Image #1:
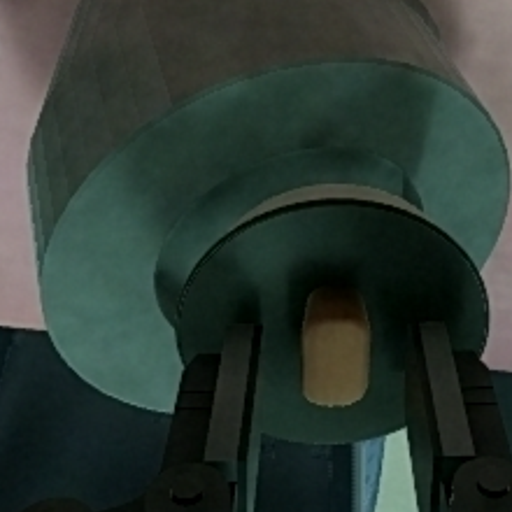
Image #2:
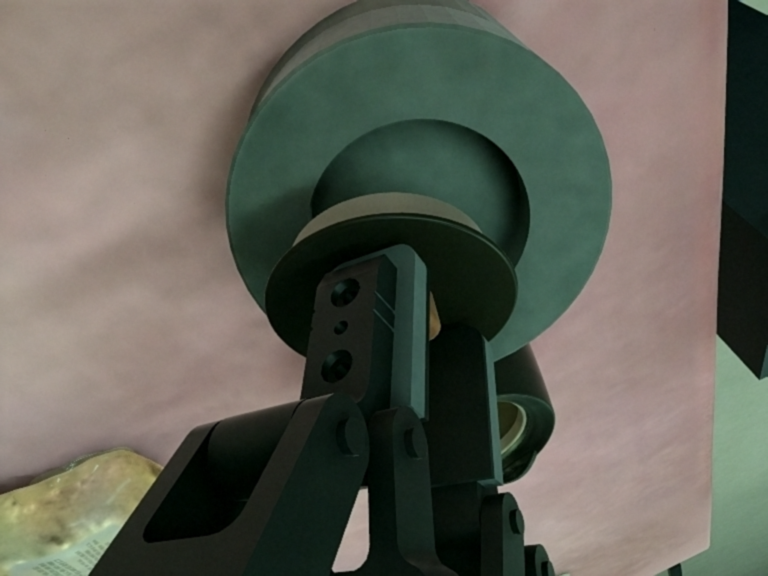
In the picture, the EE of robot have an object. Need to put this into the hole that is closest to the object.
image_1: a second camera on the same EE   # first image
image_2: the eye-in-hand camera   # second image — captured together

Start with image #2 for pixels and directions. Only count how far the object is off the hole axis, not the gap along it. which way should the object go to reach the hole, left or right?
right
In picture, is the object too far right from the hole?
No
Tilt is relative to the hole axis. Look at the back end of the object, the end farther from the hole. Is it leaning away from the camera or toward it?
Away
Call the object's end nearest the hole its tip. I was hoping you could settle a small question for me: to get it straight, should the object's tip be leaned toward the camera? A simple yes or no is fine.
No
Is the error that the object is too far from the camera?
Yes
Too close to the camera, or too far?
Too far.
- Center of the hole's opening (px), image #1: (294, 255)
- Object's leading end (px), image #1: (333, 284)
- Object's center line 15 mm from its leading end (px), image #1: (334, 336)
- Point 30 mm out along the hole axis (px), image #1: (337, 364)
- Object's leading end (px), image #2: (389, 266)
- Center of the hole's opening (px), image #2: (419, 229)
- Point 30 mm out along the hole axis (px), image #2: (427, 284)
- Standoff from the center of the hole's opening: 17.3 mm
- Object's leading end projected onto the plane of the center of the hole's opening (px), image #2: (387, 236)
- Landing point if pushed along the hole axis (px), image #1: (308, 225)
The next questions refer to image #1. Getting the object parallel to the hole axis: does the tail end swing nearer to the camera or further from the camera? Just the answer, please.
Further
